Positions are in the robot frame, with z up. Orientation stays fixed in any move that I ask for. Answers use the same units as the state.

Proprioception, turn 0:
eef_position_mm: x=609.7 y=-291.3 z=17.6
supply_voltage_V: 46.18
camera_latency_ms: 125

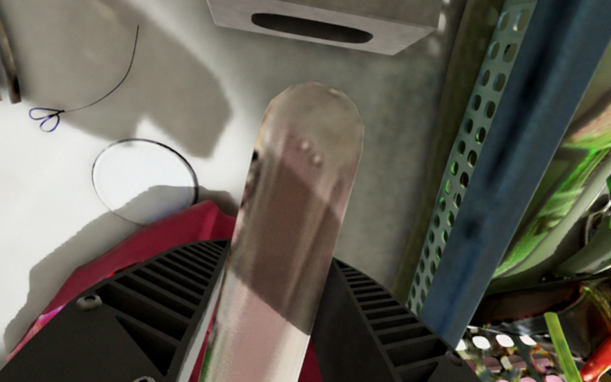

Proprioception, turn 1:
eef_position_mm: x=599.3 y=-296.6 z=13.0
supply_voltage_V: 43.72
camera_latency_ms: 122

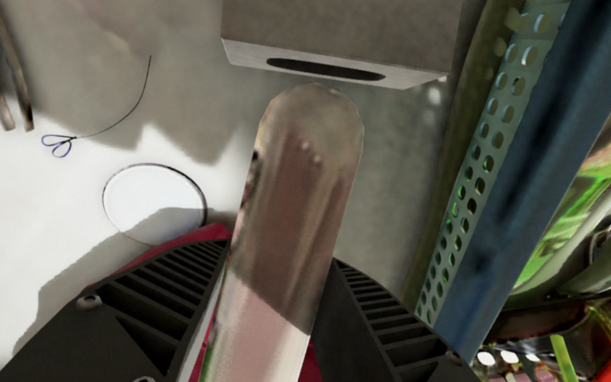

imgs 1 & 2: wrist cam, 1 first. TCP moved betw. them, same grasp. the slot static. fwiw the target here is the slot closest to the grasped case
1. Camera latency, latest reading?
122 ms
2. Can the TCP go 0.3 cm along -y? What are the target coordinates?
x=599.3 y=-299.6 z=13.0
